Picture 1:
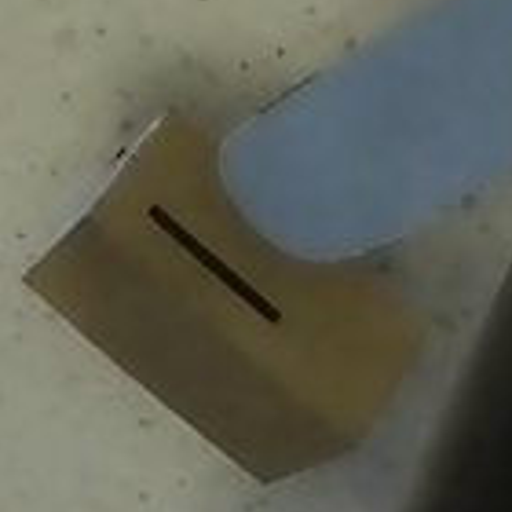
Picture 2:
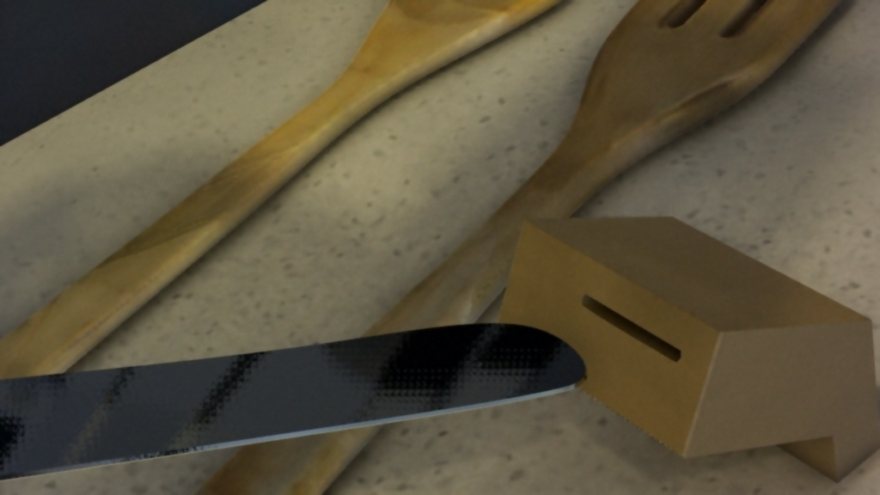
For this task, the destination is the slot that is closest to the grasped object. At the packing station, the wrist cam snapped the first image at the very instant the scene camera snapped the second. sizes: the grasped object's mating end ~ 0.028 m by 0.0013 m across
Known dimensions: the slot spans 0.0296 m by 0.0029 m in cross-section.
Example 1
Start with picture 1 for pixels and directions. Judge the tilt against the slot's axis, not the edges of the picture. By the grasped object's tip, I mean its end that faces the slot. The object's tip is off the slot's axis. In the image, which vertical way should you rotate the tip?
Up

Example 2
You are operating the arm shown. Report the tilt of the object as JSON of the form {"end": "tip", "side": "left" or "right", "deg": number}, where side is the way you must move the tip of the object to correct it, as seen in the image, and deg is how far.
{"end": "tip", "side": "right", "deg": 6}

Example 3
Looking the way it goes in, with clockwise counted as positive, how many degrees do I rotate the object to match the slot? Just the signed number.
-4

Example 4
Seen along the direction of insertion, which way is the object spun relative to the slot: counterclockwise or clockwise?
It's spun clockwise.

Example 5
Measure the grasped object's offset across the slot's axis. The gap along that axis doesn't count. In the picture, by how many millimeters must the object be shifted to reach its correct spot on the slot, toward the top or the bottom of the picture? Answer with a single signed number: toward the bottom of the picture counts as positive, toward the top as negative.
+3 mm

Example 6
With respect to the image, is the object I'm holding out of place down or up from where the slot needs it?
up
